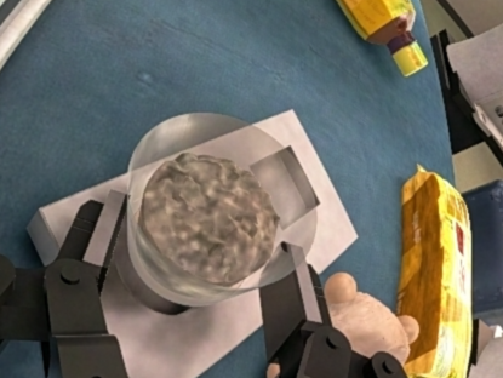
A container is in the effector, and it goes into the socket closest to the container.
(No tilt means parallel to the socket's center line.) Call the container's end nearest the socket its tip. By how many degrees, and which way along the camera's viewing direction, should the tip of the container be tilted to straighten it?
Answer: 7.9° toward the camera
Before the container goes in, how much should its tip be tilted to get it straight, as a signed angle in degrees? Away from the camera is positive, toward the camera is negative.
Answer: -7.9°
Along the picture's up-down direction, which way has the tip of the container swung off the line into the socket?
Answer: Downward
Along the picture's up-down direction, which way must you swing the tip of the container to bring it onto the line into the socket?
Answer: Upward
